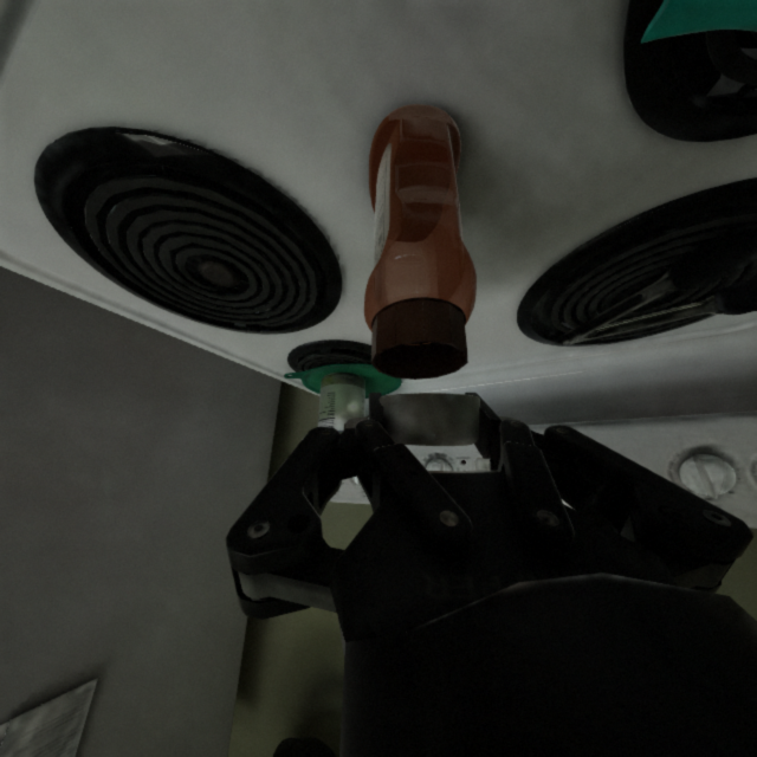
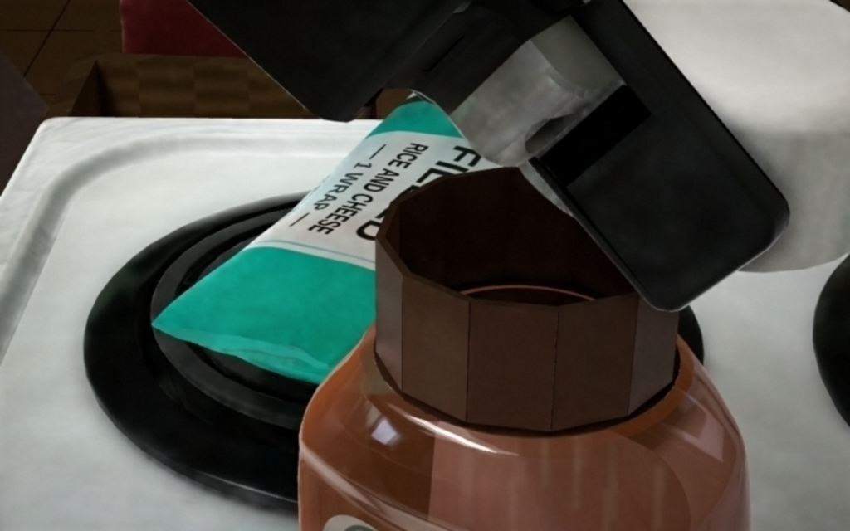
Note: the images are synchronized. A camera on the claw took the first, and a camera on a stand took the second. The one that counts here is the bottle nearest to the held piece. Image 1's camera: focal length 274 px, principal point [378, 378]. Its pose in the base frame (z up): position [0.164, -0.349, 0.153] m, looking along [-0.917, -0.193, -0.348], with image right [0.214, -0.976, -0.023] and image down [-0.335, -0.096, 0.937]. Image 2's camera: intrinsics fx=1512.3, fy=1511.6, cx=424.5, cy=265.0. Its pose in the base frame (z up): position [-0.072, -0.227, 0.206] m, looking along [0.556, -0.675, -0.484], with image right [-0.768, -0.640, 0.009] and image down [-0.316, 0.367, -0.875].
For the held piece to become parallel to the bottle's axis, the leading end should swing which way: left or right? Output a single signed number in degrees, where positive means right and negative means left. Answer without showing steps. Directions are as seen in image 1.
-1
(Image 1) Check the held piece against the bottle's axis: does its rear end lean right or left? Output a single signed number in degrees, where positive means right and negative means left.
-1
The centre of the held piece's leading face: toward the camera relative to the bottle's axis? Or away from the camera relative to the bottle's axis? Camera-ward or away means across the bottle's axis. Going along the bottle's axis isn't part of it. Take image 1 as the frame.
away
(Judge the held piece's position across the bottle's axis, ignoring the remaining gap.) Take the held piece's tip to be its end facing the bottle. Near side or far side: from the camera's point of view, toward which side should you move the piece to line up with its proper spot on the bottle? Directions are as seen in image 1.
Near side
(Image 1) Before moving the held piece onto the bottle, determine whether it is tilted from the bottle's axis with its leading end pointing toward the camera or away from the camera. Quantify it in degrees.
toward, 10 degrees
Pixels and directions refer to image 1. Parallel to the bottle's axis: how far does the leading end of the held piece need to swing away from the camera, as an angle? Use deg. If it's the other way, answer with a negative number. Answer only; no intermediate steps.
10
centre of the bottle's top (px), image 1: [419, 363]
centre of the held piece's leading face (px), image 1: [427, 398]
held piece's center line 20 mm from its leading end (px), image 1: [428, 435]
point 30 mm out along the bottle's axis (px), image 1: [421, 423]
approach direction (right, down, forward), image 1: [0.02, -0.94, 0.35]
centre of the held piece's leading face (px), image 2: [686, 169]
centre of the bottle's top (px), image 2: [532, 231]
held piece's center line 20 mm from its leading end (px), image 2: [724, 47]
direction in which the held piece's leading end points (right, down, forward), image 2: [-0.18, 0.82, 0.54]
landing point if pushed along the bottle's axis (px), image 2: [678, 241]
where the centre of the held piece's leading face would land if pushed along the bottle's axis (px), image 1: [427, 378]
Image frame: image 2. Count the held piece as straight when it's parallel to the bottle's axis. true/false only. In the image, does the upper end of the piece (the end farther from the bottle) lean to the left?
false
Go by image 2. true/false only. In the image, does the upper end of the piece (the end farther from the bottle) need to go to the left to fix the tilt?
true
